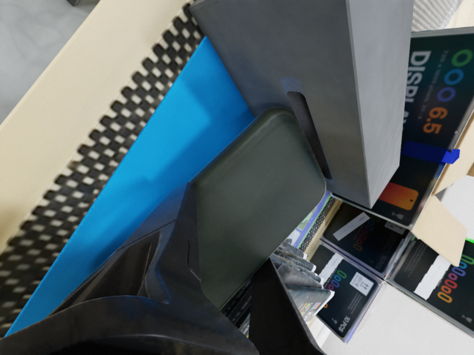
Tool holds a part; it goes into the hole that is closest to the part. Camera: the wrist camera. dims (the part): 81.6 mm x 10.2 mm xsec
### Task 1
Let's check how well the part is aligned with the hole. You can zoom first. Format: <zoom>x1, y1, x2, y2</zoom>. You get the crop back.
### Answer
<zoom>150, 0, 440, 290</zoom>
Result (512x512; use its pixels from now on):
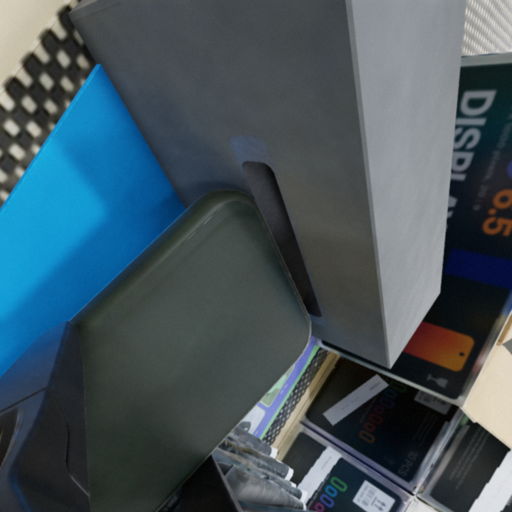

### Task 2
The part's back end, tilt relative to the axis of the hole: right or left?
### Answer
Left

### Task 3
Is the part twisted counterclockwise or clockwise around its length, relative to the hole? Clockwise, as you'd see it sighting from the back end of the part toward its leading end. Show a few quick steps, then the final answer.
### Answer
Across its leading end, its midline runs from (246, 191) to (307, 321)
Matched to the hole, that would run from (258, 193) to (296, 316)
So it's rolled about 10° counterclockwise
Final answer: Counterclockwise

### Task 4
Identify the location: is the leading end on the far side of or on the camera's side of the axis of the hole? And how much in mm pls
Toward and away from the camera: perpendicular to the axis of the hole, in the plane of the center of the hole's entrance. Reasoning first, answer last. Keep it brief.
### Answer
Leading end at (280, 265), hole at (289, 254)
Gap along the axis ≈ 3.6 mm
Pushed straight in, it lands at (286, 257)
Its miss has a component of 4.0 px away from the camera
Scale that way ≈ 1.33 px/mm
Offset = 4.0 / 1.33 = 3.0 mm
Final answer: Far side, 3.0 mm
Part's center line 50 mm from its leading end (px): (184, 363)
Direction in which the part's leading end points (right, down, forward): [0.71, -0.69, 0.13]
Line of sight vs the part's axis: 64°
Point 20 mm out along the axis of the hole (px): (256, 298)
